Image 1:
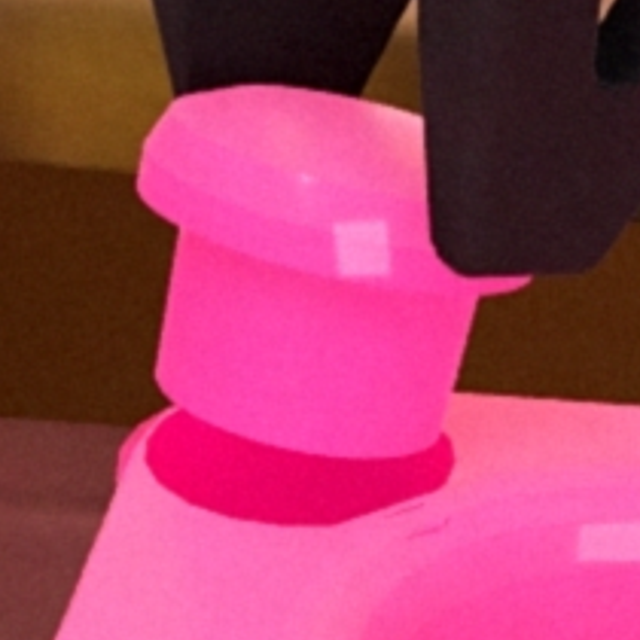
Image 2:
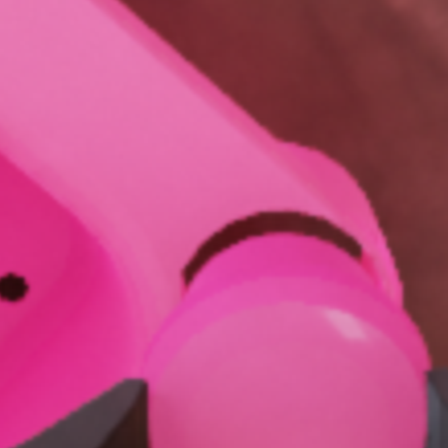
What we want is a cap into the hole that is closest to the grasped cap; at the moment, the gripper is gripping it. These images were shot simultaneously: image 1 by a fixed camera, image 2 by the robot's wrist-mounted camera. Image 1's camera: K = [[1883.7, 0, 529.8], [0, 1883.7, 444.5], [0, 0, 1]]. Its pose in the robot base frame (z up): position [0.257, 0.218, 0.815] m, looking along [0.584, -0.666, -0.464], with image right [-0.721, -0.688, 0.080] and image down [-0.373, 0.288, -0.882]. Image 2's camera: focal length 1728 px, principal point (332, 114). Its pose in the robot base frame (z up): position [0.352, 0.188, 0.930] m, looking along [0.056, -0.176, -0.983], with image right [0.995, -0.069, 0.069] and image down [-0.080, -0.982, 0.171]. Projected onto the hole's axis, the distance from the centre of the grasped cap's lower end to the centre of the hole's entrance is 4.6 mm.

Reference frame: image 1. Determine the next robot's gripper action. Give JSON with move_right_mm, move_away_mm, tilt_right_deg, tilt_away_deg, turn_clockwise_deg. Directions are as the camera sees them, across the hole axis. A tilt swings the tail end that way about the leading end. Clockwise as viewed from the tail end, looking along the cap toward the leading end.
{"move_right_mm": 0.2, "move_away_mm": 0.0, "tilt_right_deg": -10, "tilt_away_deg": -7, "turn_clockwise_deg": 0}
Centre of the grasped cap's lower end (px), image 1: (300, 399)
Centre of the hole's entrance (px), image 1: (301, 452)
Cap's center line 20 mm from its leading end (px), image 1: (355, 146)
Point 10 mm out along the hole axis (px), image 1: (304, 335)
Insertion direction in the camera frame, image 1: [-0.08, 0.88, 0.46]
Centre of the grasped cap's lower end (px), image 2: (281, 324)
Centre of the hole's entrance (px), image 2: (278, 313)
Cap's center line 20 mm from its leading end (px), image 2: (288, 424)
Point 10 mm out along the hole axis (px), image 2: (282, 340)
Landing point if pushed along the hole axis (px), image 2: (280, 312)
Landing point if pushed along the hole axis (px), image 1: (299, 452)
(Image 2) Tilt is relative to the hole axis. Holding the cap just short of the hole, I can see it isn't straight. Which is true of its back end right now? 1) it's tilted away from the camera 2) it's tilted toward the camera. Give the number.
1
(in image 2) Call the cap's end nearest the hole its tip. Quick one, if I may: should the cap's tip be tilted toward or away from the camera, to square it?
Away
